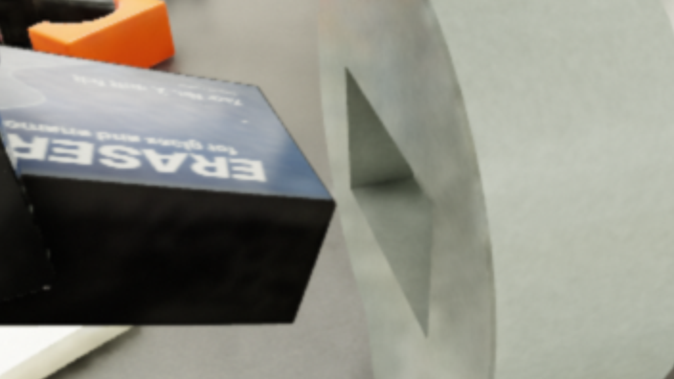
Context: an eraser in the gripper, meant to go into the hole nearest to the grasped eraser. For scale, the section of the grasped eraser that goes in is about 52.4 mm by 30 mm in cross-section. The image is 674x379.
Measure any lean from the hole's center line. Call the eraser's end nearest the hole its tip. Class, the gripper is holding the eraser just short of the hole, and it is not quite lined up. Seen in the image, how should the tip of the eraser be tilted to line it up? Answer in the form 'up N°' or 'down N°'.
up 14.5°
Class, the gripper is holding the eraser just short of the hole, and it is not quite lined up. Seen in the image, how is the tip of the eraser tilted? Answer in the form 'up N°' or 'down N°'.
down 14.5°
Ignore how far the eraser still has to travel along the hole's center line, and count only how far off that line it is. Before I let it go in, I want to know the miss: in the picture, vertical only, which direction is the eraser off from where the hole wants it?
Up
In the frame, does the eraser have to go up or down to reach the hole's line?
It has to go down in the frame.
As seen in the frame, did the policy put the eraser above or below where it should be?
Above
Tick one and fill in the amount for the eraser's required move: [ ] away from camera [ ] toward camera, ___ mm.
Toward camera, 5.5 mm
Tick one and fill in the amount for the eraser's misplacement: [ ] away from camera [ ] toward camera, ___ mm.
Away from camera, 5.5 mm
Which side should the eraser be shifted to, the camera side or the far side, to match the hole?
The camera side, 5.5 mm.
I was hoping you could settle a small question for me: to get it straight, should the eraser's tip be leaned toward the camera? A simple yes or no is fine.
Yes
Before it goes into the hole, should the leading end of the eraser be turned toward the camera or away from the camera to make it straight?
toward
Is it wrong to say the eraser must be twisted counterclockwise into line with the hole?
Yes
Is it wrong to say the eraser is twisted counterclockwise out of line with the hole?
No
